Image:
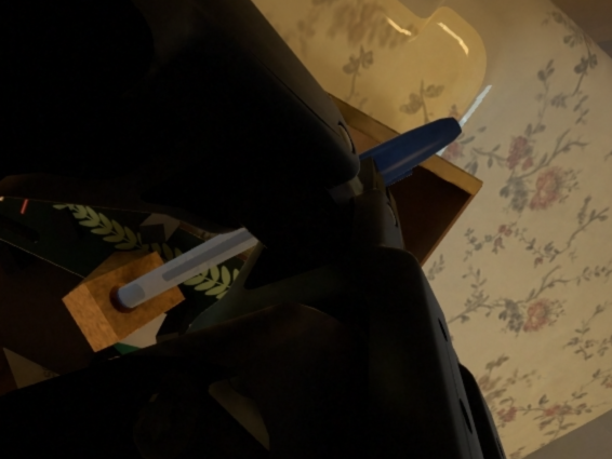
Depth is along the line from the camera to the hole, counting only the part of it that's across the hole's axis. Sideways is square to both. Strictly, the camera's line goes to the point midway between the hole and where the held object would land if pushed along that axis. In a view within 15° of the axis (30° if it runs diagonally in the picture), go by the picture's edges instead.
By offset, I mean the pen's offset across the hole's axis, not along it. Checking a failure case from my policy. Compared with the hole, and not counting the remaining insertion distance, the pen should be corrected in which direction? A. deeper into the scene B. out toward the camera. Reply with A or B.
A
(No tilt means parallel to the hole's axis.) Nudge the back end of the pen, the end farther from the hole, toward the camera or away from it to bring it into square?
Toward the camera
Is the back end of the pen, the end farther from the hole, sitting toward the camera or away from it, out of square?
Away from it
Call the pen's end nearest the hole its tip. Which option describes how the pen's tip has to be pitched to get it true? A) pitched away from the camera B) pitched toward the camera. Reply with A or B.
A
